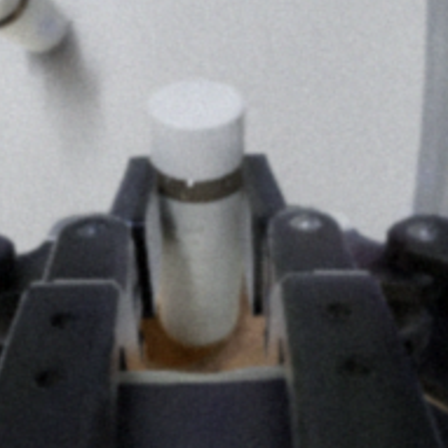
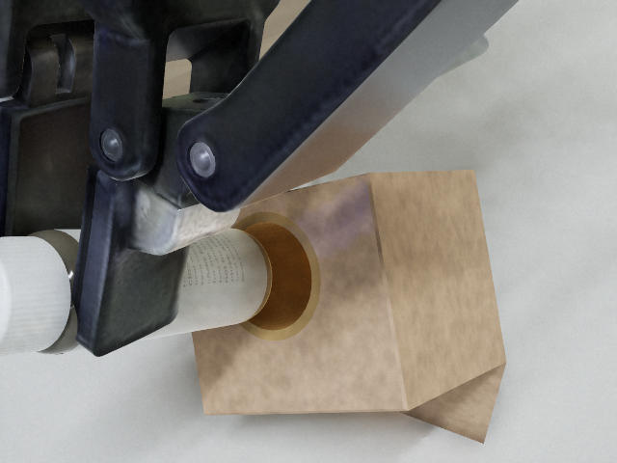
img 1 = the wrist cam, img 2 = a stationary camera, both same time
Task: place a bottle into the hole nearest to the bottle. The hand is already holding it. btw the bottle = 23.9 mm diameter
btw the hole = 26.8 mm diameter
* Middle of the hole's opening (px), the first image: (174, 332)
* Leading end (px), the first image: (199, 319)
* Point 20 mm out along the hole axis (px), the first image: (174, 287)
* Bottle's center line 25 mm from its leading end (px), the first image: (198, 267)
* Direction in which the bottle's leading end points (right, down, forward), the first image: [0.03, 0.81, 0.59]
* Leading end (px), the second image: (236, 275)
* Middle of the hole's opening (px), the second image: (267, 276)
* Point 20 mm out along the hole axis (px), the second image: (212, 286)
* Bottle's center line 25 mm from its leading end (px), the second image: (170, 281)
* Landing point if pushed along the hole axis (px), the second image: (241, 274)
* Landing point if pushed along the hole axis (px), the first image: (198, 323)
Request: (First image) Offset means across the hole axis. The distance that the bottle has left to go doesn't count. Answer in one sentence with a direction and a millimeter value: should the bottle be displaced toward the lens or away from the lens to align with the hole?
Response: It should be displaced 4 mm toward the lens.
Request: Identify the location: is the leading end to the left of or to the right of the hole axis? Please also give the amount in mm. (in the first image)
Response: 7 mm right
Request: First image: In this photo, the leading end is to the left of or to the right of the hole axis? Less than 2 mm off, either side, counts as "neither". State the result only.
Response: Right
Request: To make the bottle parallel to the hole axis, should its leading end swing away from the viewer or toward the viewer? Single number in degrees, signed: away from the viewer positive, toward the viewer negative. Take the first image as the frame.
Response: -5
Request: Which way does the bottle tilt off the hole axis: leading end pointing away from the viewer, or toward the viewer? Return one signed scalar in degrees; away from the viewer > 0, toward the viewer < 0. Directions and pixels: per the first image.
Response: 5
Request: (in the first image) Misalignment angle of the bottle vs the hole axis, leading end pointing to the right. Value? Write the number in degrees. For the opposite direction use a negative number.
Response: 2
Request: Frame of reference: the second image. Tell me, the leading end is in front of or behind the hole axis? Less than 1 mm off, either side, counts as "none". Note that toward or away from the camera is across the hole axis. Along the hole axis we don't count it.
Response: Behind
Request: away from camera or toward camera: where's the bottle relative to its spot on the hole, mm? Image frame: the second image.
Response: away from camera, 8 mm
